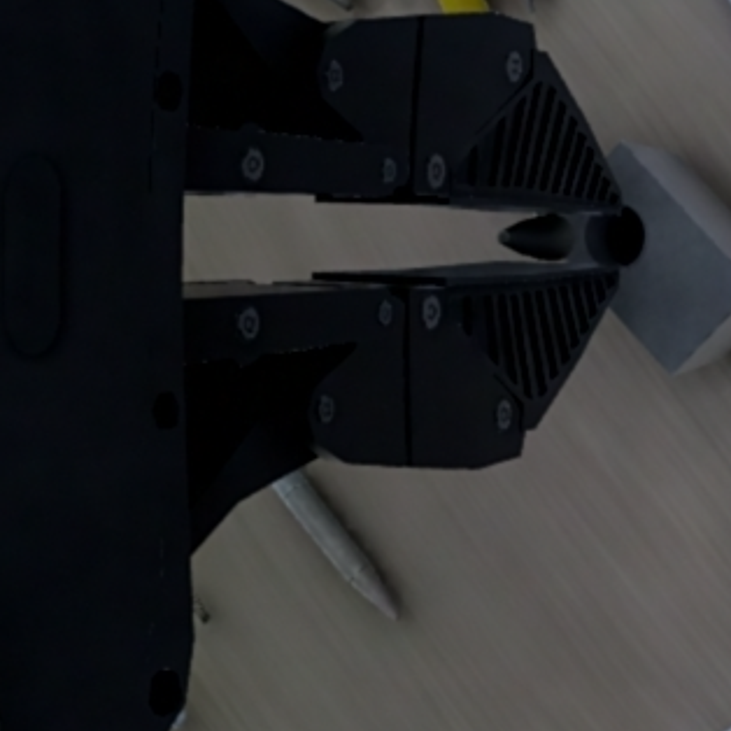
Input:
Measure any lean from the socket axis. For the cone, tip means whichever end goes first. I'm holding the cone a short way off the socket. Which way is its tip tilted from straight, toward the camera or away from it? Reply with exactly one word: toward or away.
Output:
toward
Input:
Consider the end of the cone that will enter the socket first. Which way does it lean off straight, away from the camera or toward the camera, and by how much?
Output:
Toward the camera, 3°
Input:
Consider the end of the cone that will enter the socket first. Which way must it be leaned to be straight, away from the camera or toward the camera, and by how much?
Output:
Away from the camera, 3°
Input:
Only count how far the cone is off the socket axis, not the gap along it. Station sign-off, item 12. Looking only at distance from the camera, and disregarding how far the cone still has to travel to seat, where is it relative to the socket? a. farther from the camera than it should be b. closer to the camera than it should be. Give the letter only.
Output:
a
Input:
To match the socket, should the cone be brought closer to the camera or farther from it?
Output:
Closer
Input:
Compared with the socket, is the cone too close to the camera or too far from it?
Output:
Too far
